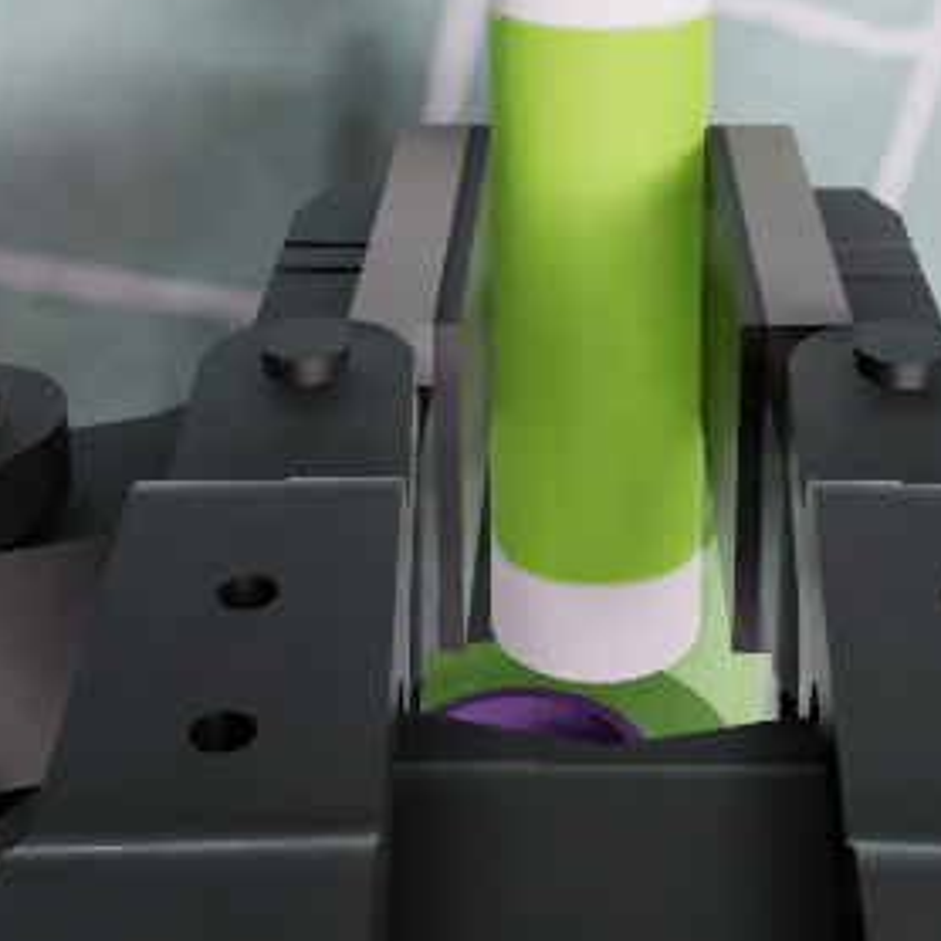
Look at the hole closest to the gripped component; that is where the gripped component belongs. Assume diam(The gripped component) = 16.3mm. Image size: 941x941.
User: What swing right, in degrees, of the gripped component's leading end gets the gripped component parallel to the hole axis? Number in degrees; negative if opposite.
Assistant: 0
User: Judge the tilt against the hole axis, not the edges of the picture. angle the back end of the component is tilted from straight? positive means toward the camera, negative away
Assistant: -2°
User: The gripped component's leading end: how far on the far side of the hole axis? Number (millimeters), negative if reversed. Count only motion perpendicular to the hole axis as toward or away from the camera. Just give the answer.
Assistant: 6.9
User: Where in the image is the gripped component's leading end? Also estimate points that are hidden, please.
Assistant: (595, 629)
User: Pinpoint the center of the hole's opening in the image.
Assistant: (521, 765)
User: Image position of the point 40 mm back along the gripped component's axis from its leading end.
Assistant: (598, 143)
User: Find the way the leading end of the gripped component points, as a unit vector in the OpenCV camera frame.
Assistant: [0.00, 0.97, 0.22]
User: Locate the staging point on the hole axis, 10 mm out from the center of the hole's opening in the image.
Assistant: (521, 649)
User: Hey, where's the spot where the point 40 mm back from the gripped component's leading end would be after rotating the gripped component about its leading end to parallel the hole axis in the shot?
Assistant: (598, 149)
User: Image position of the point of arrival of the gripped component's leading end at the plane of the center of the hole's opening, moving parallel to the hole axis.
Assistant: (594, 711)
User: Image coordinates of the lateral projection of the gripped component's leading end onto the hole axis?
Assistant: (521, 681)
